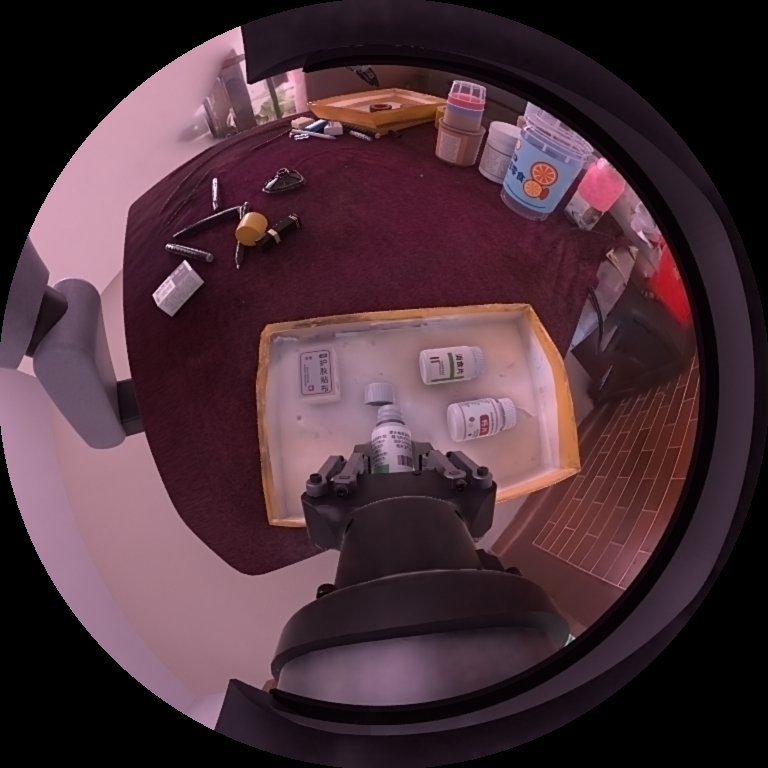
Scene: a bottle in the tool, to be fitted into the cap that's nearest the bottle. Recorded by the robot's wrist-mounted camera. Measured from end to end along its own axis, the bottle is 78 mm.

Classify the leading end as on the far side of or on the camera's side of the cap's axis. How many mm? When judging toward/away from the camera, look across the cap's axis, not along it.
Unclear from this view: somewhere between 24.0 mm to the camera's side and 1.0 mm to the camera's side. I'd look again from closer, or from another side.

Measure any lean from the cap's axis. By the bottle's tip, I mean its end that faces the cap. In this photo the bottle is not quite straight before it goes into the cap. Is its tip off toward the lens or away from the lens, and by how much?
Away from the lens, 24°
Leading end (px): [389, 410]
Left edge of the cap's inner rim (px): [365, 404]
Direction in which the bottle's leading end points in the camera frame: [-0.03, -0.79, 0.61]
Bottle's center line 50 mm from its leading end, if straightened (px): [392, 466]
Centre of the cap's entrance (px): [379, 403]

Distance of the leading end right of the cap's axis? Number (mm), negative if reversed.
9.2
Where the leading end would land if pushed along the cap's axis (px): [389, 402]
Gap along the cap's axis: 8.1 mm
